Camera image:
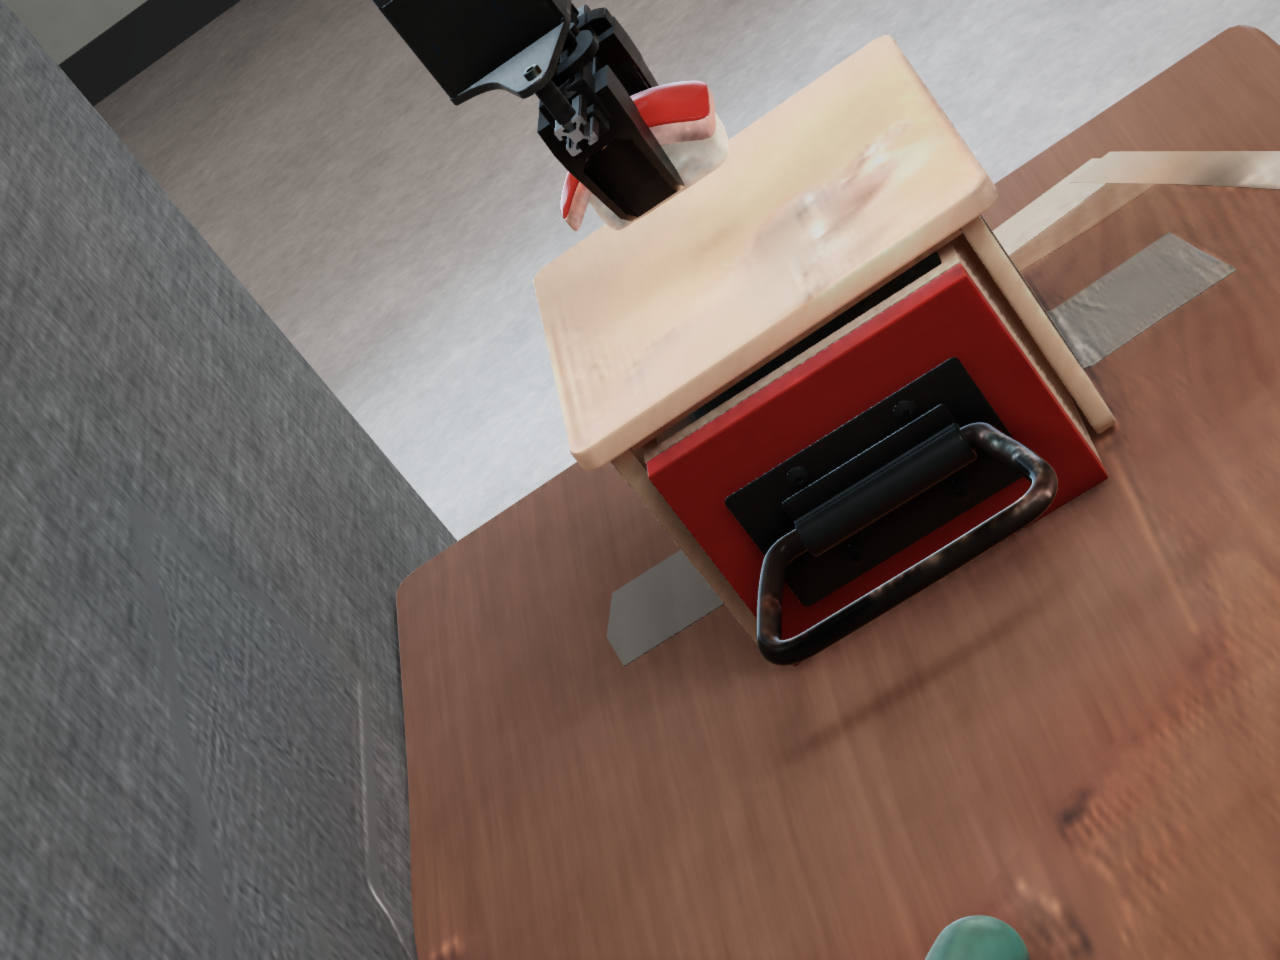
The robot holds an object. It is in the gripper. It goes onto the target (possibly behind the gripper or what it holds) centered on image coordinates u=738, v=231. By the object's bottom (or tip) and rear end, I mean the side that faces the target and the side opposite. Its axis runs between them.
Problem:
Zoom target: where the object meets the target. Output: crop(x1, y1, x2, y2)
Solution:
crop(410, 0, 1180, 770)
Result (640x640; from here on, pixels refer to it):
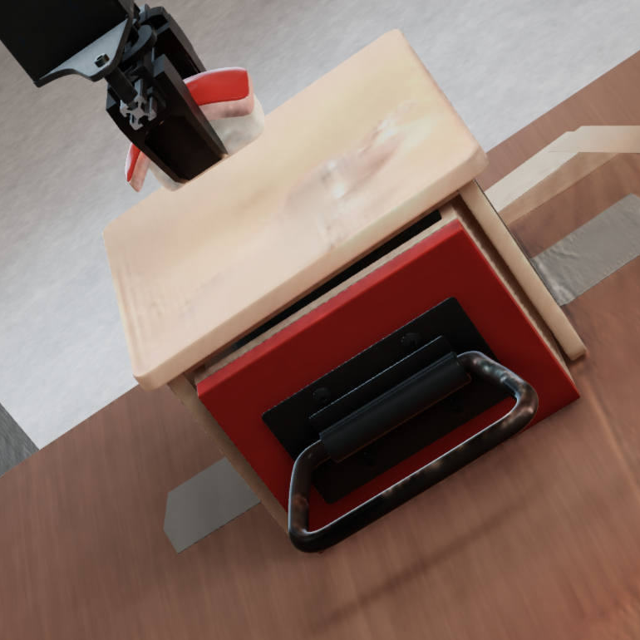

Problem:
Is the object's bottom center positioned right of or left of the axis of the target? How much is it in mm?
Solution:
left, 9 mm

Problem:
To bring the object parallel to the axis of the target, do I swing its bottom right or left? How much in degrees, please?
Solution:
left, 1°

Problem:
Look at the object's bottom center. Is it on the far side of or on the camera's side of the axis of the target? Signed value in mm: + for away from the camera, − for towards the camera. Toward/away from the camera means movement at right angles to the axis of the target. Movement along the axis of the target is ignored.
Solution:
2

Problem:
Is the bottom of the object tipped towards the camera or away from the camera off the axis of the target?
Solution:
towards

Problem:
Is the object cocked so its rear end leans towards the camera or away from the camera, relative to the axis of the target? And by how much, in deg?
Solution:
away, 2°

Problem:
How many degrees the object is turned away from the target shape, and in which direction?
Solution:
7° clockwise

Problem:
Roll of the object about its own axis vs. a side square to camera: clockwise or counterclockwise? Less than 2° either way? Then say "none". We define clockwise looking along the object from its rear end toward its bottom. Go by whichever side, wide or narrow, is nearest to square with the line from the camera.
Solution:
clockwise
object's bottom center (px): [217, 152]
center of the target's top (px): [273, 192]
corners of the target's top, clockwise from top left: [98, 228], [396, 23], [482, 148], [133, 382]
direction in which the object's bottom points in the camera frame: [0.58, 0.71, 0.40]
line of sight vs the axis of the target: 67°
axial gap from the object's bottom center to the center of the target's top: 27 mm
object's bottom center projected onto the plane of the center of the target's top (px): [254, 203]
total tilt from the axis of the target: 2°
